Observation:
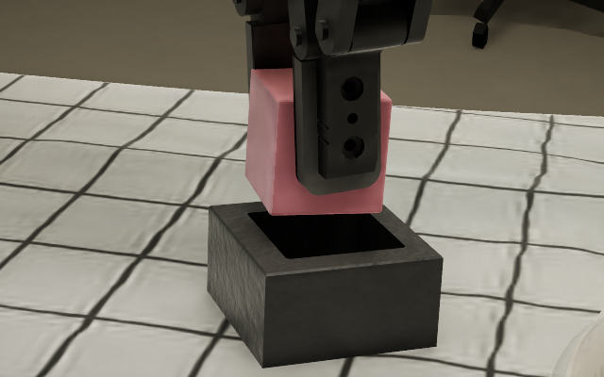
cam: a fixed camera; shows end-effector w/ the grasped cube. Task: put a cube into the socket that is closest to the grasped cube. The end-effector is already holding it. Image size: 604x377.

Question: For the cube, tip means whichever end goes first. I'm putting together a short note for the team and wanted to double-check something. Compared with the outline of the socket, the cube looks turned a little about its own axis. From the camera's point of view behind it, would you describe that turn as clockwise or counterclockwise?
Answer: Clockwise
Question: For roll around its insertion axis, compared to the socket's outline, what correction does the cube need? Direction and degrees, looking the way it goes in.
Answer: Counterclockwise 5°
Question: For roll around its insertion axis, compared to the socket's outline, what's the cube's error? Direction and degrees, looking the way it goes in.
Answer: Clockwise 5°
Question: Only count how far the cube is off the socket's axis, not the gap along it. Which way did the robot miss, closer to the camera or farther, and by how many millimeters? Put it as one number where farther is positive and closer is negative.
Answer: +2.2 mm
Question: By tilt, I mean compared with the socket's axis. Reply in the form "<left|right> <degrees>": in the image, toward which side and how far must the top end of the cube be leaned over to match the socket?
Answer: left 2
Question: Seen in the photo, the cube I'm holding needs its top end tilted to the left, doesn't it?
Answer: Yes
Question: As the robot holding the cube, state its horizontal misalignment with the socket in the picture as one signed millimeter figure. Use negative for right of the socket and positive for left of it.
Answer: +4.1 mm
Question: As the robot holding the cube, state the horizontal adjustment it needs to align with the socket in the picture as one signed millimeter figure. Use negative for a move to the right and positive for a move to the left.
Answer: -4.1 mm
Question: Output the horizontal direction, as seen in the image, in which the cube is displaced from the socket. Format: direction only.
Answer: left
